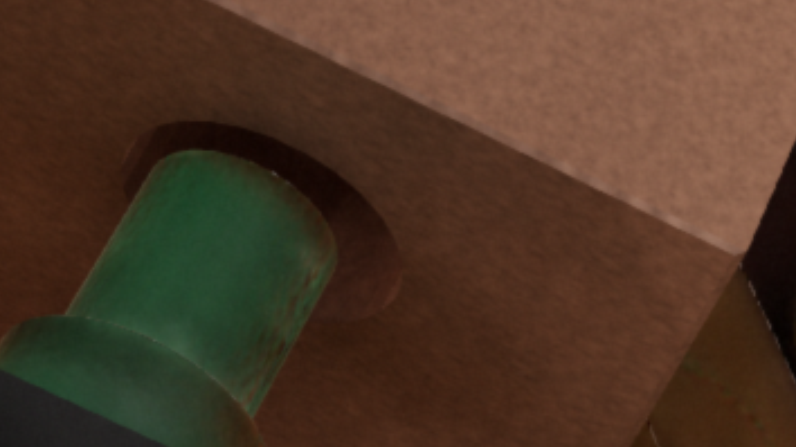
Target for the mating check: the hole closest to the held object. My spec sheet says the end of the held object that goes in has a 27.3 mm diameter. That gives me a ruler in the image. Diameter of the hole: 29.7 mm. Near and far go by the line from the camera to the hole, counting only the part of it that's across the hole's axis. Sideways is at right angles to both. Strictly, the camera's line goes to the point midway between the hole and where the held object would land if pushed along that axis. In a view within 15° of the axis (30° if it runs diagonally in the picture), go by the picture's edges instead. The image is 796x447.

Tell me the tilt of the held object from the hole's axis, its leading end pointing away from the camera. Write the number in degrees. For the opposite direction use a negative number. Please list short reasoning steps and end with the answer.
Leading end at [245, 216]
20 mm back along its center line: [155, 376]
If it were straight, that would be at [157, 376]
The difference has a component of 0.6 px farther from the camera
At about 5.29 px/mm, that's 0.6 / 5.29 = 0.1 mm
Its rear end leans asin(0.1 / 20) = 0° that way
=> 0
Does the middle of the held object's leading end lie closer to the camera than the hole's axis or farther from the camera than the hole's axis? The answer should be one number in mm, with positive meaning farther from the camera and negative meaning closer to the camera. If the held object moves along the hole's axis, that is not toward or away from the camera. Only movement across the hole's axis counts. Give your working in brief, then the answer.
Leading end at [245, 216], hole at [261, 224]
Gap along the axis ≈ 3.1 mm
Pushed straight in, it lands at [258, 192]
Its miss has a component of 27.1 px closer to the camera
Scale that way ≈ 5.5 px/mm
Offset = 27.1 / 5.5 = 4.9 mm
=> -4.9
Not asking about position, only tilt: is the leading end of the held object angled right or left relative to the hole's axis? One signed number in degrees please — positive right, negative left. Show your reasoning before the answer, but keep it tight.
Leading end at [245, 216]
20 mm back along its center line: [155, 376]
If it were straight, that would be at [157, 376]
The difference has a component of 2.2 px left
At about 10.82 px/mm, that's 2.2 / 10.82 = 0.2 mm
Its rear end leans asin(0.2 / 20) = 1° that way, so its leading end points right
=> 1
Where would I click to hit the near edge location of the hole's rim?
[301, 151]
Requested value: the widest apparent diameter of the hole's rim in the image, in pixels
307 px
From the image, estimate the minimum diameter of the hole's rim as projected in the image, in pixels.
162 px
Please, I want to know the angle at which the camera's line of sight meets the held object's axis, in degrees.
58°
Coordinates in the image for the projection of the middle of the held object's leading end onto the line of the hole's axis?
[248, 248]
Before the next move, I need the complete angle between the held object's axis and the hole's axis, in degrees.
1°
